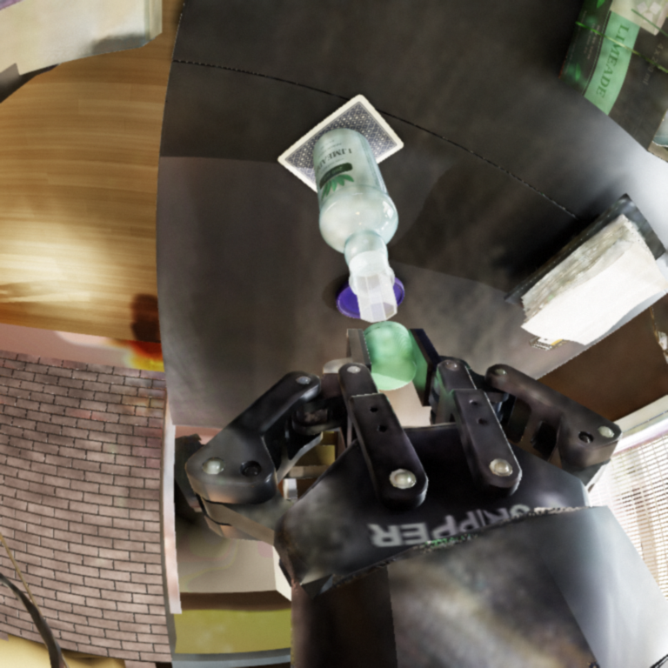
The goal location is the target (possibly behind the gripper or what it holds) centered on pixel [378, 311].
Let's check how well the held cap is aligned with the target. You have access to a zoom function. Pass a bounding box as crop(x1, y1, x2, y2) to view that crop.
crop(310, 300, 430, 420)
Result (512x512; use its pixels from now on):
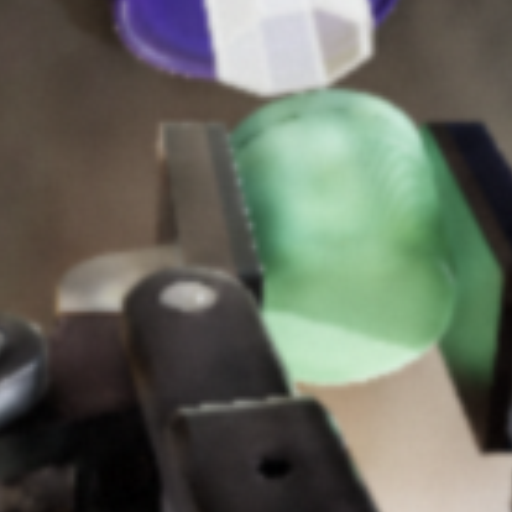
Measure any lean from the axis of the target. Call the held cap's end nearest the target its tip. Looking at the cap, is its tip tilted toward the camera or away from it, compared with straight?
away
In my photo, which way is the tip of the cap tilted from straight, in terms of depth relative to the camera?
Away from the camera
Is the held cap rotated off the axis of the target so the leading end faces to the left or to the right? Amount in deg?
0 degrees
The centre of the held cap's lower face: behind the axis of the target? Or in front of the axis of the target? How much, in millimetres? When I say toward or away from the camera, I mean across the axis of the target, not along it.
1.9 mm behind
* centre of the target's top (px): (294, 50)
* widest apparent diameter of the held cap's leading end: 212 px
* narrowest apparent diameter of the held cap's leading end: 150 px
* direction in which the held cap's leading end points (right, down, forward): [-0.03, -0.68, 0.73]
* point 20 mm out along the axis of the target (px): (324, 197)
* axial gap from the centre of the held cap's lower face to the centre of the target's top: 15.4 mm
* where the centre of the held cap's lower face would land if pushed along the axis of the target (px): (296, 58)
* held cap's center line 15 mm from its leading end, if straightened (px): (341, 285)
